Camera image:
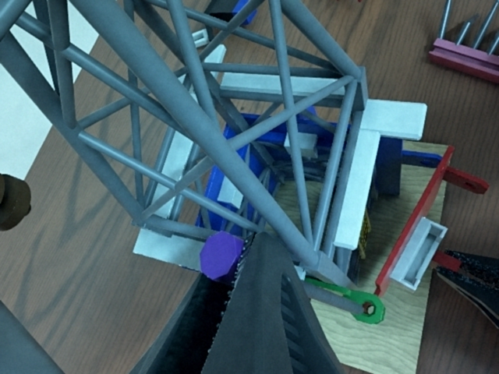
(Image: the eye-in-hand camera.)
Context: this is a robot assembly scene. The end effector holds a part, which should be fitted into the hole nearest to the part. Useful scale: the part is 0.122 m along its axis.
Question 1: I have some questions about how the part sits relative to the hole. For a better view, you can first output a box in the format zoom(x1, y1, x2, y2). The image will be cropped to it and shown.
zoom(320, 260, 420, 360)
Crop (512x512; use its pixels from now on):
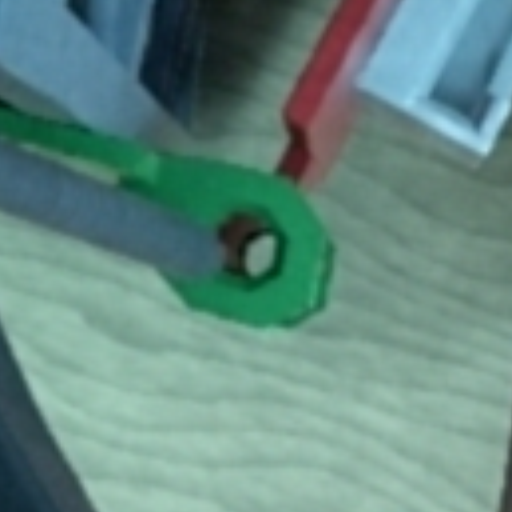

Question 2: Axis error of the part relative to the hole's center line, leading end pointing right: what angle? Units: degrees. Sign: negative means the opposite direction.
17.1

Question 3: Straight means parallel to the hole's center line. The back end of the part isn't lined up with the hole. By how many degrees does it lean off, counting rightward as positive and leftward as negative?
-17.1°

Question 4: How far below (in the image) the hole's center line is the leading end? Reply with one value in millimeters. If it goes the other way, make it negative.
2

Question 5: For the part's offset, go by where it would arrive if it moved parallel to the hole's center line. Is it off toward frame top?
No

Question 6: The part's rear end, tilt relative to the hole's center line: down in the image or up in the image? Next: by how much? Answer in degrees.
up, 6.8°

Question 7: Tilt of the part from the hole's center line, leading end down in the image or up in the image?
down
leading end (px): [214, 259]
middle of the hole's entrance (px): [241, 244]
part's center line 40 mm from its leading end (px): [49, 194]
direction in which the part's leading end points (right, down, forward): [0.58, 0.37, 0.72]
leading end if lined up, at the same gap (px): [239, 242]
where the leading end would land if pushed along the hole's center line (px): [217, 260]
